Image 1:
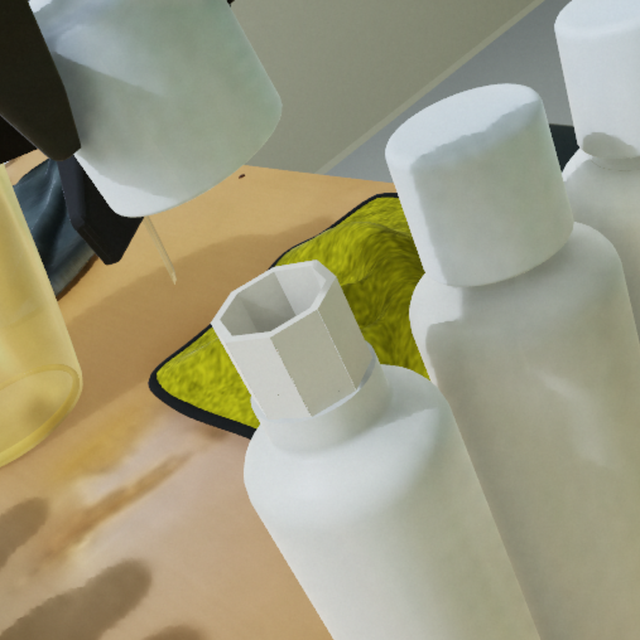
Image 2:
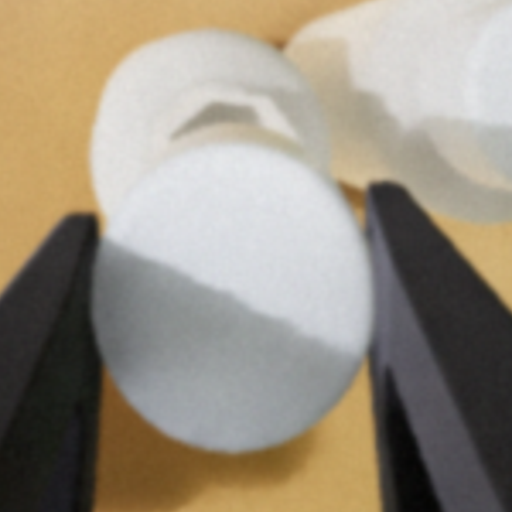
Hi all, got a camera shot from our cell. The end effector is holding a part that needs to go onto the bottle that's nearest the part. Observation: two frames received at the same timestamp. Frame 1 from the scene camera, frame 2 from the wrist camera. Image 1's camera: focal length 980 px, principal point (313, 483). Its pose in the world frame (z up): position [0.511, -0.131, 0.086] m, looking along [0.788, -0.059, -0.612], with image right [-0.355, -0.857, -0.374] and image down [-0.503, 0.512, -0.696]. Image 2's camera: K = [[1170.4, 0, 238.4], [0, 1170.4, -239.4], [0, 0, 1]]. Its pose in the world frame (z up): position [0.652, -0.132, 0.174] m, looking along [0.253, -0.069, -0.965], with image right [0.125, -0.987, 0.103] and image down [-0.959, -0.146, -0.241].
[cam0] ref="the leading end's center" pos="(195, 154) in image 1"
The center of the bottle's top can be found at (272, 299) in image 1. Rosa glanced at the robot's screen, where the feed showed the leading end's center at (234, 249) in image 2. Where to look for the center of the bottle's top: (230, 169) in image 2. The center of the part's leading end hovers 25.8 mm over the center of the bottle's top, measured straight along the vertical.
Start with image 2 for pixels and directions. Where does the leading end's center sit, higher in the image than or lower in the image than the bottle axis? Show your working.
Leading end at (234, 249), bottle at (230, 169)
Gap along the axis ≈ 25.8 mm
Pushed straight on, it lands at (213, 216)
Its miss has a component of 46.5 px down in the image
Scale that way ≈ 8.44 px/mm
Offset = 46.5 / 8.44 = 5.5 mm
Answer: Lower
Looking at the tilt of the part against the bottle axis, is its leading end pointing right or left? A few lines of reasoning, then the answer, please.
Leading end at (234, 249)
20 mm back along its center line: (234, 288)
If it were straight, that would be at (257, 286)
The difference has a component of 22.9 px left
At about 11.43 px/mm, that's 22.9 / 11.43 = 2.0 mm
Its rear end leans asin(2.0 / 20) = 6° that way, so its leading end points right
Answer: Right
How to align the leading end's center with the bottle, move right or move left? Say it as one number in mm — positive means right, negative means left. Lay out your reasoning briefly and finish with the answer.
Leading end at (234, 249), bottle at (230, 169)
Gap along the axis ≈ 25.8 mm
Pushed straight on, it lands at (213, 216)
Its miss has a component of 16.8 px left
Scale that way ≈ 7.94 px/mm
Offset = 16.8 / 7.94 = 2.1 mm
Answer: 2.1
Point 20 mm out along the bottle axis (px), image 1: (212, 178)
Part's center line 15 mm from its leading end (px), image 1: (127, 44)
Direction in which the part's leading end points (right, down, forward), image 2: [0.00, 0.24, 0.97]
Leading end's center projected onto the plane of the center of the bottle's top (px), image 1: (277, 318)
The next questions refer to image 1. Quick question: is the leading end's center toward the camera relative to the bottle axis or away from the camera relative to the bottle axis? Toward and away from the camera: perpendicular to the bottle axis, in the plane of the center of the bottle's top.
Toward
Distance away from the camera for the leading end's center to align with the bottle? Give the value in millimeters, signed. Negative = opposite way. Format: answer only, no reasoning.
5.9
